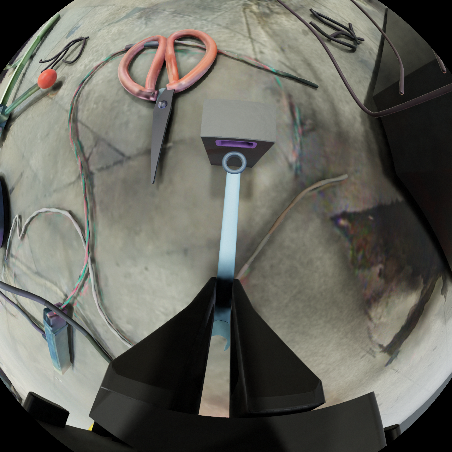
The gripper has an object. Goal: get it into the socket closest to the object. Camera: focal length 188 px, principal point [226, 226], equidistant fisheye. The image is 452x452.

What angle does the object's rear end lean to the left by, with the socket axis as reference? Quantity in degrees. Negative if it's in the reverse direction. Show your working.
Leading end at [235, 152]
50 mm back along its center line: [228, 239]
If it were straight, that would be at [230, 238]
The difference has a component of 1.7 px to the left
At about 1.77 px/mm, that's 1.7 / 1.77 = 1.0 mm
Its rear end leans asin(1.0 / 50) = 1° that way, so its leading end points to the right
Final answer: 1
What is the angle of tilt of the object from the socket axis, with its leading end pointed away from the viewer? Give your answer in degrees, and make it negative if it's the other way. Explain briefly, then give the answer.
If it were straight, the object would be seen about 75° from end-on
It's seen about 69° from end-on
Its rear end leans 75 - 69 = 6° toward the viewer, so its leading end points away from the viewer
Final answer: 6
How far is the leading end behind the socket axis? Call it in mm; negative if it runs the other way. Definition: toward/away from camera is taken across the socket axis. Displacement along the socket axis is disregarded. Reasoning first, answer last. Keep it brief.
Leading end at [235, 152], socket at [236, 144]
Gap along the axis ≈ 3.2 mm
Pushed straight in, it lands at [235, 146]
Its miss has a component of 2.7 px away from the viewer
Scale that way ≈ 0.5 px/mm
Offset = 2.7 / 0.5 = 5.4 mm
Final answer: 5.4
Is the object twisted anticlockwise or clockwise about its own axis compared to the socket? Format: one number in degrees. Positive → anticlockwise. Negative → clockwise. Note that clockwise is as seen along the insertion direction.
3
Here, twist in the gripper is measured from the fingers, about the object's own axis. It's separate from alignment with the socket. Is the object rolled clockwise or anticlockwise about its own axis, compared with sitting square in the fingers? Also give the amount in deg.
0°
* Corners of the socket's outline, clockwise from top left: [219, 140], [254, 142], [251, 147], [219, 145]
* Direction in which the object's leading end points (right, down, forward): [0.08, -1.00, -0.04]
